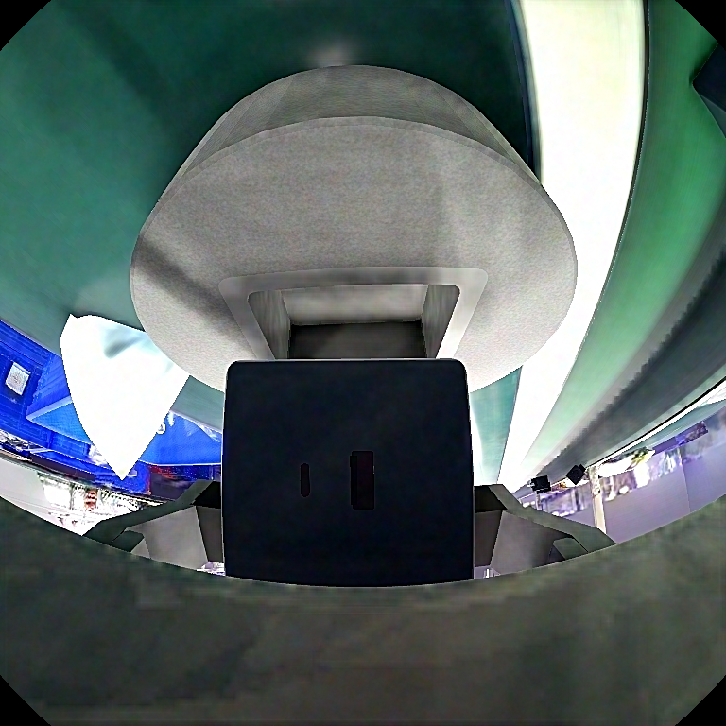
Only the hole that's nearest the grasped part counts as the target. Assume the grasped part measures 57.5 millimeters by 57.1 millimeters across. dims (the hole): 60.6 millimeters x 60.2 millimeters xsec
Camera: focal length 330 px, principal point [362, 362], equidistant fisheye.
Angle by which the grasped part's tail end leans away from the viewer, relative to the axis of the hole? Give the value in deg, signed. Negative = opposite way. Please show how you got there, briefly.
If it were straight, the grasped part would be seen about 66° from end-on
It's seen about 77° from end-on
Its tail end leans 77 - 66 = 11° away from the viewer, so its leading end points toward the viewer
So: 11
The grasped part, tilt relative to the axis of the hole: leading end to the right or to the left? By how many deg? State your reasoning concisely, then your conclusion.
Leading end at [347, 382]
50 mm back along its center line: [349, 546]
If it were straight, that would be at [352, 552]
The difference has a component of 3.1 px to the left
At about 3.59 px/mm, that's 3.1 / 3.59 = 0.9 mm
Its tail end leans asin(0.9 / 50) = 1° that way, so its leading end points to the right
So: 1° right
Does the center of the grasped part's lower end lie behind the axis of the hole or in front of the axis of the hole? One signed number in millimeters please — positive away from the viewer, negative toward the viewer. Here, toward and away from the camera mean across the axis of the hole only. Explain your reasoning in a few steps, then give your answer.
Leading end at [347, 382], hole at [355, 343]
Gap along the axis ≈ 16.1 mm
Pushed straight in, it lands at [346, 337]
Its miss has a component of 6.9 px toward the viewer
Scale that way ≈ 1.57 px/mm
Offset = 6.9 / 1.57 = 4.4 mm
So: -4.4
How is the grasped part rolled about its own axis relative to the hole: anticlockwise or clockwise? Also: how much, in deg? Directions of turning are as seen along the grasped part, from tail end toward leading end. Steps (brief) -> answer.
Across its leading end, its midline runs from [260, 382] to [435, 380]
Matched to the hole, that would run from [261, 382] to [435, 380]
So it's rolled about 2° clockwise
So: 2° clockwise
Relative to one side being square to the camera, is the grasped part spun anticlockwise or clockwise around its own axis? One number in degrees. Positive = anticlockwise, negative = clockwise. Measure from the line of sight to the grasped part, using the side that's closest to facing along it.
1
